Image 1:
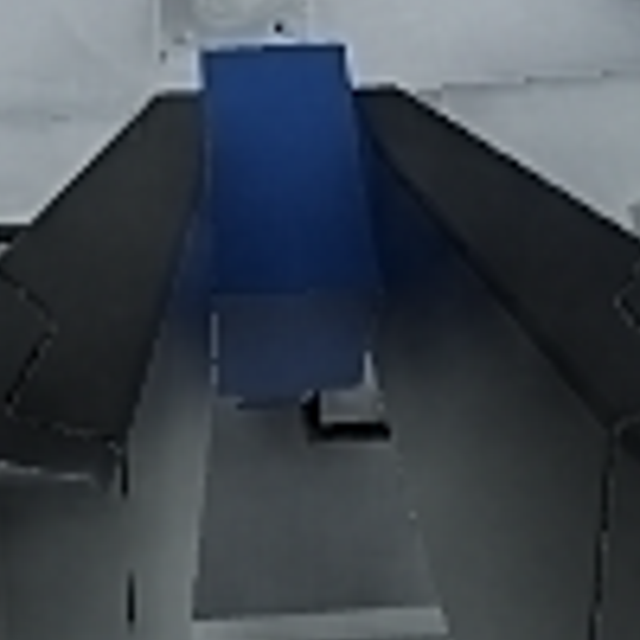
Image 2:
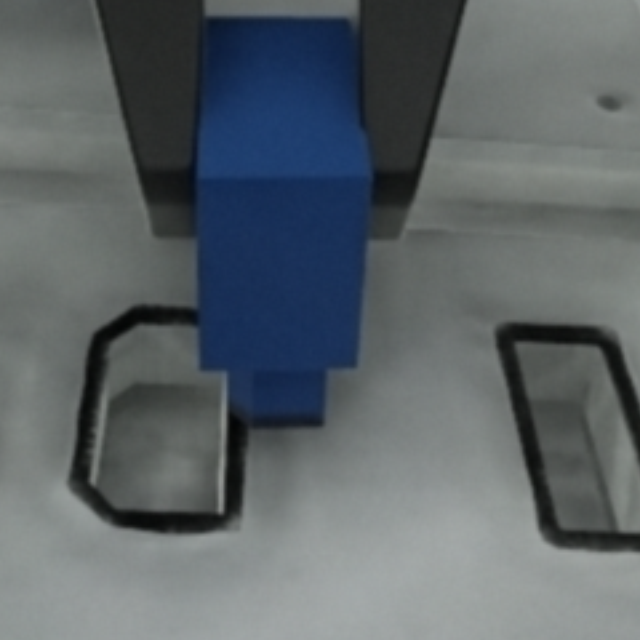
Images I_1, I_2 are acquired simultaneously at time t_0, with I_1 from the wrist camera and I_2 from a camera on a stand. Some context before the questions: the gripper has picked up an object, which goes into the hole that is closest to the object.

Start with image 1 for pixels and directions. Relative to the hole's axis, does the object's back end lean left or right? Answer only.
Right

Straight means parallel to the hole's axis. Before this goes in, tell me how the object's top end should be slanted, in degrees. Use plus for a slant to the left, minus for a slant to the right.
+5°

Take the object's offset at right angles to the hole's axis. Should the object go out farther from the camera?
Yes

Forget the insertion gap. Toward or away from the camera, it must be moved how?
Away from the camera

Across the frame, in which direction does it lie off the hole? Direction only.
left

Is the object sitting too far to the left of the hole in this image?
Yes

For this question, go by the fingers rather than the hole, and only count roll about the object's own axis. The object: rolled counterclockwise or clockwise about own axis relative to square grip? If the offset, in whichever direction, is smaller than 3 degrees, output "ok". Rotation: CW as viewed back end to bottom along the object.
ok
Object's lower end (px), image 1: (273, 313)
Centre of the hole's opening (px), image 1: (367, 312)
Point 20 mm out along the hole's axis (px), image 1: (369, 204)
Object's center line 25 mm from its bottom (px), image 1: (284, 171)
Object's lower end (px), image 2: (273, 349)
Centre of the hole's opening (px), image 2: (164, 407)
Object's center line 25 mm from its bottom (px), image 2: (279, 107)
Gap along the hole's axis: 5 mm
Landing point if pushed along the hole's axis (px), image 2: (267, 393)
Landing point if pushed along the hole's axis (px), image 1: (276, 339)

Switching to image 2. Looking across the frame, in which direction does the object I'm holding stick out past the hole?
To the right.

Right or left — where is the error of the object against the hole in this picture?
Right
